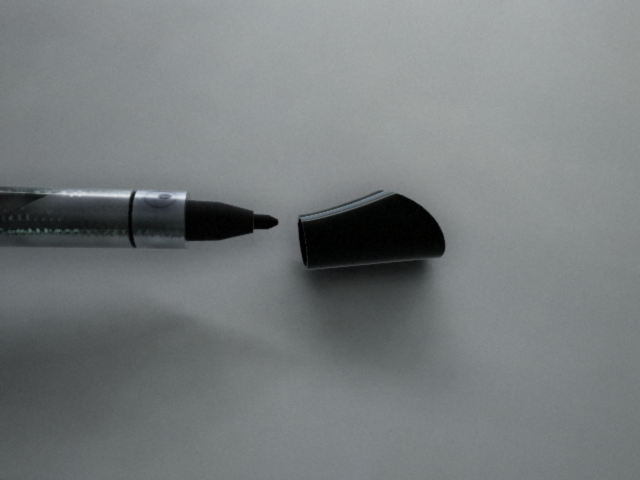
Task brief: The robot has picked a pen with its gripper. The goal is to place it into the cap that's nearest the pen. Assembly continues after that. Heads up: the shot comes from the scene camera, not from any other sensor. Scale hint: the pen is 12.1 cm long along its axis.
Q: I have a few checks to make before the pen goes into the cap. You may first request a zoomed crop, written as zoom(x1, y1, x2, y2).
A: zoom(190, 150, 350, 310)
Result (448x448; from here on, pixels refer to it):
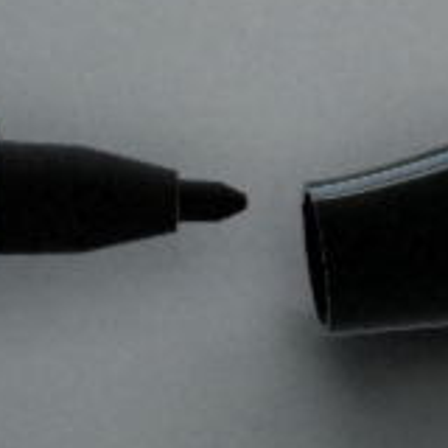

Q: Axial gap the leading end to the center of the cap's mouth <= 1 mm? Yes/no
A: No

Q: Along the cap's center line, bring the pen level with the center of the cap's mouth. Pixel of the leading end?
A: (311, 194)

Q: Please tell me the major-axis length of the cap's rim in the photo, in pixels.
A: 135

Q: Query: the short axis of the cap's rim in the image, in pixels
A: 15

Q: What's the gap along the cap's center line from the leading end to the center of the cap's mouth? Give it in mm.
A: 6 mm

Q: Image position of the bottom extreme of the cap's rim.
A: (324, 326)

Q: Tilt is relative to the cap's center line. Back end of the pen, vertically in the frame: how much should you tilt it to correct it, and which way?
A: 8°, down

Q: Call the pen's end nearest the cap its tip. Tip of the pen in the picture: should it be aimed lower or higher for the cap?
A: higher

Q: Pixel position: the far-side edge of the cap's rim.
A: (308, 258)

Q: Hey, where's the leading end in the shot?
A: (248, 202)

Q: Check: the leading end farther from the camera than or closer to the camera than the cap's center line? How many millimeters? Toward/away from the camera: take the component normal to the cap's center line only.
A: Can't tell exactly from this view: probably between 9 mm closer and 2 mm farther. A closer look or another angle would help.

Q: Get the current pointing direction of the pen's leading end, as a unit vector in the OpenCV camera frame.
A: [0.99, 0.01, 0.15]

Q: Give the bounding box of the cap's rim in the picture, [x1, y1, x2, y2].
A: [304, 192, 327, 326]

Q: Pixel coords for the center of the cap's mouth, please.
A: (315, 259)

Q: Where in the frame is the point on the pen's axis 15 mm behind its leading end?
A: (89, 198)
